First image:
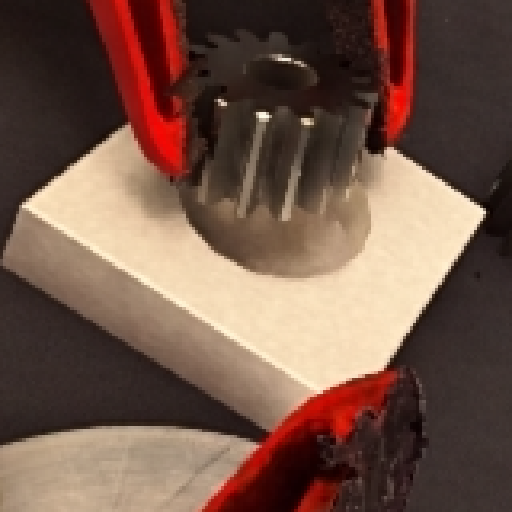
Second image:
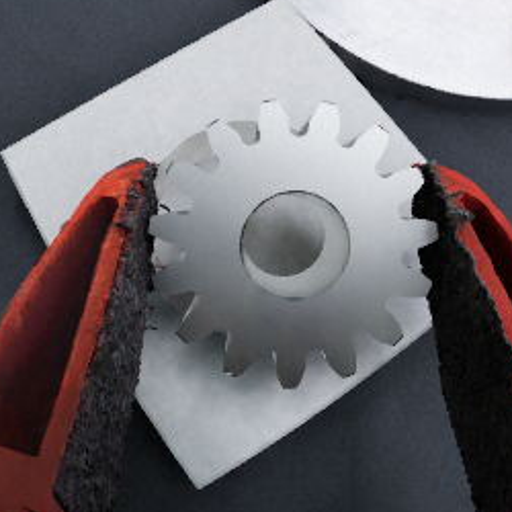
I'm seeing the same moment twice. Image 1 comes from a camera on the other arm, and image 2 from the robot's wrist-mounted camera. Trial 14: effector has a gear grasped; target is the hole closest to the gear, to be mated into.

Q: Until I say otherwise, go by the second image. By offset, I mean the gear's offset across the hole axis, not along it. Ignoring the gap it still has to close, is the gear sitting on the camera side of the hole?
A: Yes

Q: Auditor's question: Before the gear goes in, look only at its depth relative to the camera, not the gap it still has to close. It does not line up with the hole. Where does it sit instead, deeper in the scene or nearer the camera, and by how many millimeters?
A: Nearer the camera, 4 mm

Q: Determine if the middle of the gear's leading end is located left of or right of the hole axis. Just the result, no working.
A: right

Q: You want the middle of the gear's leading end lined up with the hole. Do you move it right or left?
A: left

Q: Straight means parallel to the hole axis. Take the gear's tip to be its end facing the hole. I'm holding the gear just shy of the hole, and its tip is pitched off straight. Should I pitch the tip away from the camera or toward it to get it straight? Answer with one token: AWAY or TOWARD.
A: TOWARD

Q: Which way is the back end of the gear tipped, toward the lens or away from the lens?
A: Toward the lens

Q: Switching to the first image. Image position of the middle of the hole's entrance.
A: [279, 200]

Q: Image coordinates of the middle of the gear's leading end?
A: [259, 168]

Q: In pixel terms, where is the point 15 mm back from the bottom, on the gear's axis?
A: [272, 112]

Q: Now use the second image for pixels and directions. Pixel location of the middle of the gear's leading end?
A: [283, 235]

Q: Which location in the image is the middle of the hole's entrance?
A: [251, 223]

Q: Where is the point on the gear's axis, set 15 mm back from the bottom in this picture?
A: [290, 241]

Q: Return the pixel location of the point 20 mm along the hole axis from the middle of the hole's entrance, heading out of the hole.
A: [253, 188]

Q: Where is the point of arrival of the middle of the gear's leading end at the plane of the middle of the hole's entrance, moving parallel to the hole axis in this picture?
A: [281, 245]

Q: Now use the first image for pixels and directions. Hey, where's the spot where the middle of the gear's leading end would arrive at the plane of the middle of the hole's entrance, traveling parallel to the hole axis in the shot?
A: [249, 188]

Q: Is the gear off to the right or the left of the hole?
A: It's off to the left.
